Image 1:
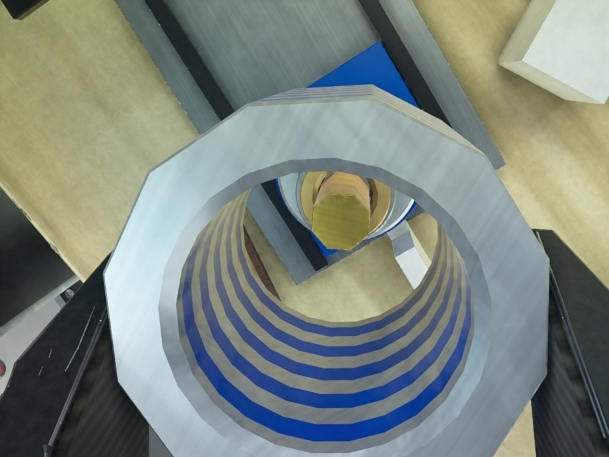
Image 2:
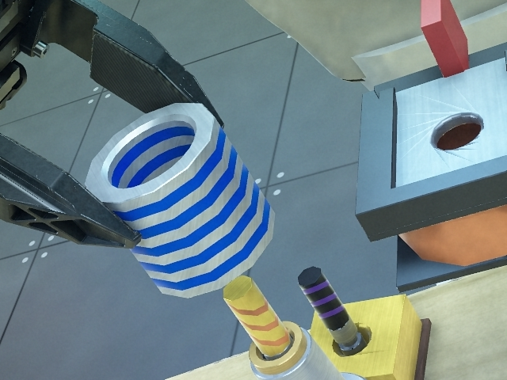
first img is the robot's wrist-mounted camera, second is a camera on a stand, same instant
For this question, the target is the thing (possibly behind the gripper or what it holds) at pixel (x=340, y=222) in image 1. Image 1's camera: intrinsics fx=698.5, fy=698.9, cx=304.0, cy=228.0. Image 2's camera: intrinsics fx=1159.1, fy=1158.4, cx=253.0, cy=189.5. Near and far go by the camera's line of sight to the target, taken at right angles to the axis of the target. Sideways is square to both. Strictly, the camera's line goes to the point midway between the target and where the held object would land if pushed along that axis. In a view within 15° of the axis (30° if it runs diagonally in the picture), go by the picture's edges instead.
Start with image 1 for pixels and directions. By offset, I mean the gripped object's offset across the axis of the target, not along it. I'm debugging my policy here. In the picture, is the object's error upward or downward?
Upward
